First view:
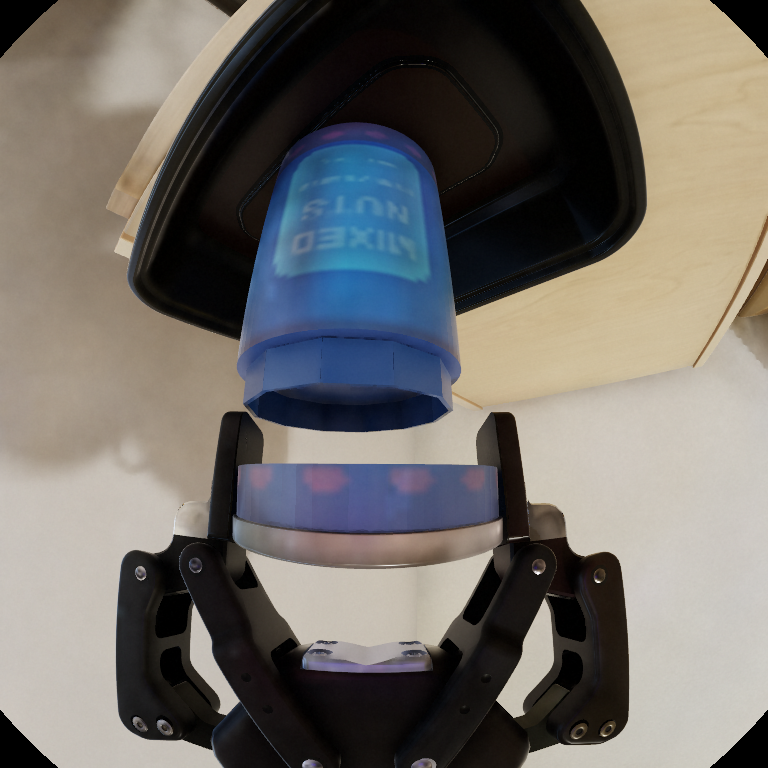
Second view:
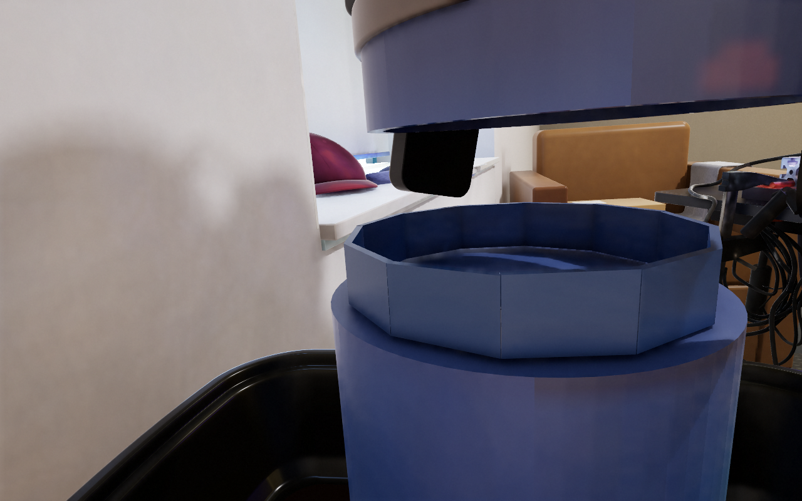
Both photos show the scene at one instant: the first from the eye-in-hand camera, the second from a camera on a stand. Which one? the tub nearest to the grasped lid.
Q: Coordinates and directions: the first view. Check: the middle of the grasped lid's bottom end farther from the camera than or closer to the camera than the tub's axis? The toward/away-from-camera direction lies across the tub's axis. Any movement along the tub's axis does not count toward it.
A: closer
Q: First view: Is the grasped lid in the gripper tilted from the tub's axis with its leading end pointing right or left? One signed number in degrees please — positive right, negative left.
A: 1
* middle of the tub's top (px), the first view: (348, 415)
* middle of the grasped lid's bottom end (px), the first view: (367, 473)
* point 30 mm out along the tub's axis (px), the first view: (347, 510)
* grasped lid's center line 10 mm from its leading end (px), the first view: (367, 507)
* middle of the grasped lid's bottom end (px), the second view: (570, 119)
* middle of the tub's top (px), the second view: (516, 224)
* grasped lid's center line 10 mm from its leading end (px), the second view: (571, 60)
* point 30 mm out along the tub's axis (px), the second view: (515, 57)
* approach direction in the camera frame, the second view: [0.06, 0.97, 0.23]
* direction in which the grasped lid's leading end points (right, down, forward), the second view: [0.07, 0.97, 0.22]
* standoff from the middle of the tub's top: 19 mm
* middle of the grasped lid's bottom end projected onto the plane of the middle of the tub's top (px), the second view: (568, 222)
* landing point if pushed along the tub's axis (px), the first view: (367, 410)
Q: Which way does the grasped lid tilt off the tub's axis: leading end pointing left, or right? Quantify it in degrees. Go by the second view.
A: 0°
